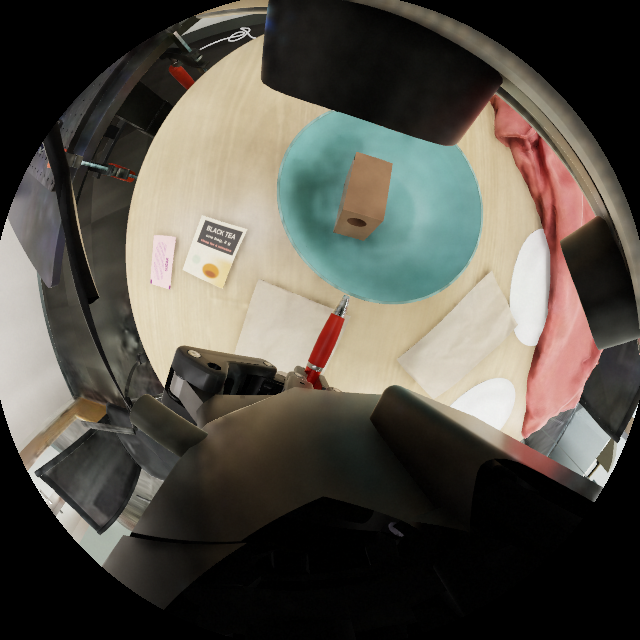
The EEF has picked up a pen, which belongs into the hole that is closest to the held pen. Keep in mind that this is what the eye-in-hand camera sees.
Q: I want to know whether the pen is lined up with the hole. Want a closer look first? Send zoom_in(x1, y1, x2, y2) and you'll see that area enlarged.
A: zoom_in(250, 200, 460, 410)
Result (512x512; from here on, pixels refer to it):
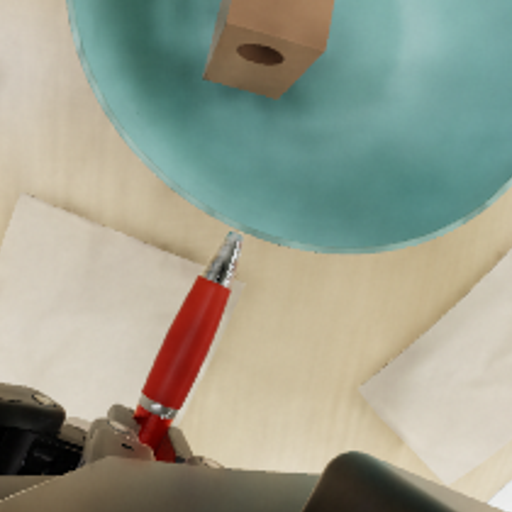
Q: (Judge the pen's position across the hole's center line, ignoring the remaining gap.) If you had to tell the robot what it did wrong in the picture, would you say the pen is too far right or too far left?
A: I'd say it's too far right.
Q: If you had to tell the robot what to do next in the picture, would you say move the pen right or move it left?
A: I'd say move it left.
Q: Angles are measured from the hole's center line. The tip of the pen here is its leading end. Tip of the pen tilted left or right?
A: Right
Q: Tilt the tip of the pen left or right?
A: Left
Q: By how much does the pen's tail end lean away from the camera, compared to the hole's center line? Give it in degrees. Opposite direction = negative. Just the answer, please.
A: 1
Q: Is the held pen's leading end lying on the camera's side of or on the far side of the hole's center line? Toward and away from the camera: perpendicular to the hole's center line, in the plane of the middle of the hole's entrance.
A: Camera's side
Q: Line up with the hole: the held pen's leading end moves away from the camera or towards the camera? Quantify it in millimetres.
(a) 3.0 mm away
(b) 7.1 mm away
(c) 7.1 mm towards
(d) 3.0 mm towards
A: a
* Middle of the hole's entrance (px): [260, 54]
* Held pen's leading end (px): [237, 233]
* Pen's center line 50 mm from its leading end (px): [164, 393]
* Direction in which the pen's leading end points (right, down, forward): [0.41, -0.91, -0.07]
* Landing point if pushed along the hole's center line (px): [276, 54]
